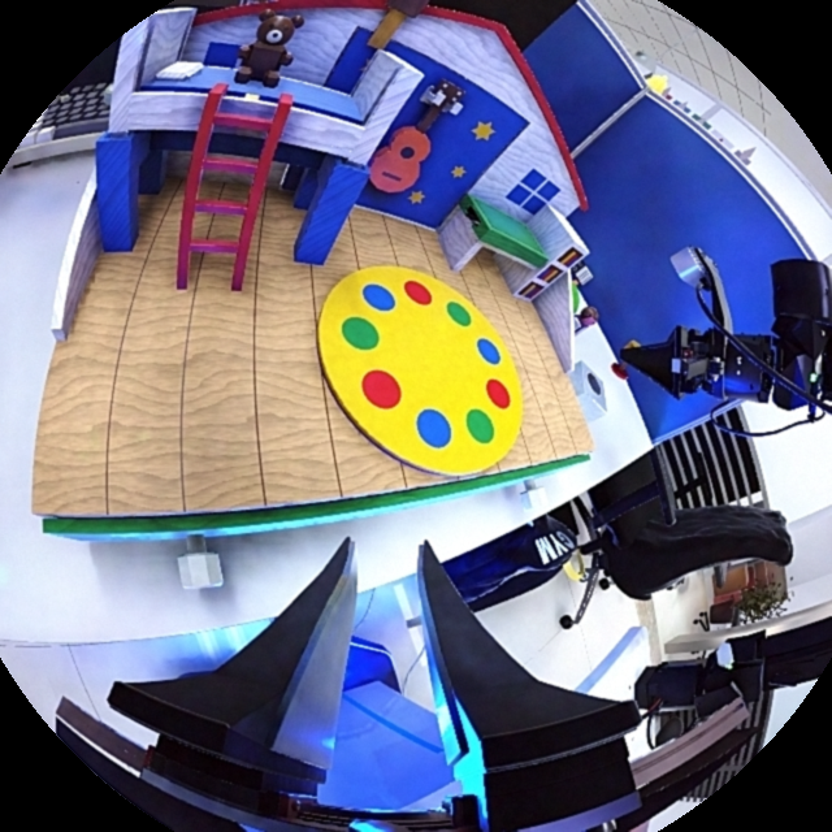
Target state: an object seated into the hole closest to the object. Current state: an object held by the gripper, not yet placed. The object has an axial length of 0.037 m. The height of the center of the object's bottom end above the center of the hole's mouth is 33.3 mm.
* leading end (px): [618, 372]
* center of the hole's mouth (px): [594, 383]
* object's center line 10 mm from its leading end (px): [623, 365]
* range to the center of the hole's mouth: 38.4 cm
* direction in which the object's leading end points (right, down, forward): [-0.25, 0.63, 0.74]
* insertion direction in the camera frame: [-0.51, 0.39, 0.76]
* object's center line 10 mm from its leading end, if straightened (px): [626, 368]
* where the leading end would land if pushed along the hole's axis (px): [594, 386]
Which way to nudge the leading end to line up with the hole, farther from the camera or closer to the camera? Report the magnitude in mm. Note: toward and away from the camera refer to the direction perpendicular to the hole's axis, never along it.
Unclear from this view: probably between 11.0 mm closer and 7.0 mm farther. I'd look again from closer, or from another side.
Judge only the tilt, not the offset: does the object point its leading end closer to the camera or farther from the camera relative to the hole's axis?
farther
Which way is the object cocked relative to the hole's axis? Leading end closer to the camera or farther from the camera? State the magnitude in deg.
farther, 8°
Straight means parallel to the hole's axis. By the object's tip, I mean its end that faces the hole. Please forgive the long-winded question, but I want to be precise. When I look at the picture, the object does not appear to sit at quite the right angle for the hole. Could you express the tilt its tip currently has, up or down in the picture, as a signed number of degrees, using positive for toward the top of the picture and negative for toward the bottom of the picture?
-19°
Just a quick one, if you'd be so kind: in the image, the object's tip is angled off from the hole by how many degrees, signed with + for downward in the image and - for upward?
+19°
